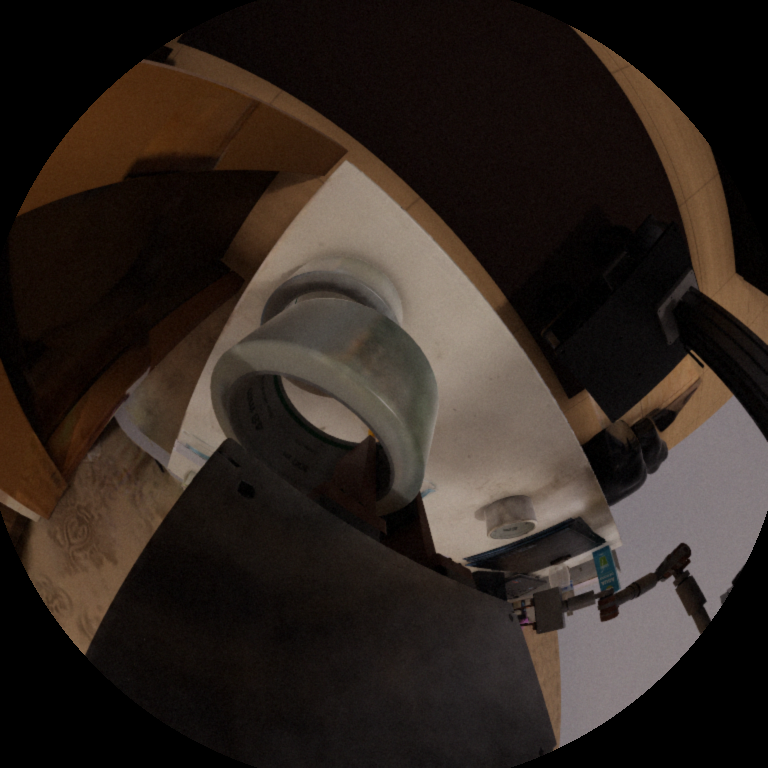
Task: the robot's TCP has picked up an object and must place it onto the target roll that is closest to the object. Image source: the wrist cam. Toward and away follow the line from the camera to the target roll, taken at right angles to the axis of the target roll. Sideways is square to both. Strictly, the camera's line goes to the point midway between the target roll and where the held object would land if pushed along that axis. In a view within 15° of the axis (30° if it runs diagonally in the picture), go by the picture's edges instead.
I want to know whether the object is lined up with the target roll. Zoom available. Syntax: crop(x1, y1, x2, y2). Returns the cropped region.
crop(140, 200, 490, 550)
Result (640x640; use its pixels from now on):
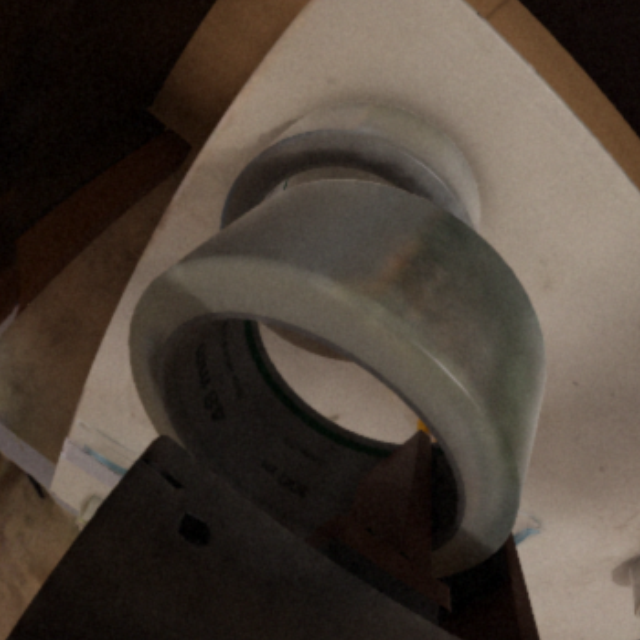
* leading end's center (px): [368, 349]
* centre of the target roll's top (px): [341, 262]
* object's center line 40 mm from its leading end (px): [307, 443]
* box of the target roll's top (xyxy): [219, 131, 477, 363]
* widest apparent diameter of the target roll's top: 265 px
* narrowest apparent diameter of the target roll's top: 226 px
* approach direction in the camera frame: [0.07, -0.63, 0.78]
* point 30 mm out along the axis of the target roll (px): [321, 308]
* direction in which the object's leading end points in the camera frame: [0.27, -0.56, 0.78]
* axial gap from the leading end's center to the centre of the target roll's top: 48.7 mm
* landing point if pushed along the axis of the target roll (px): [392, 266]
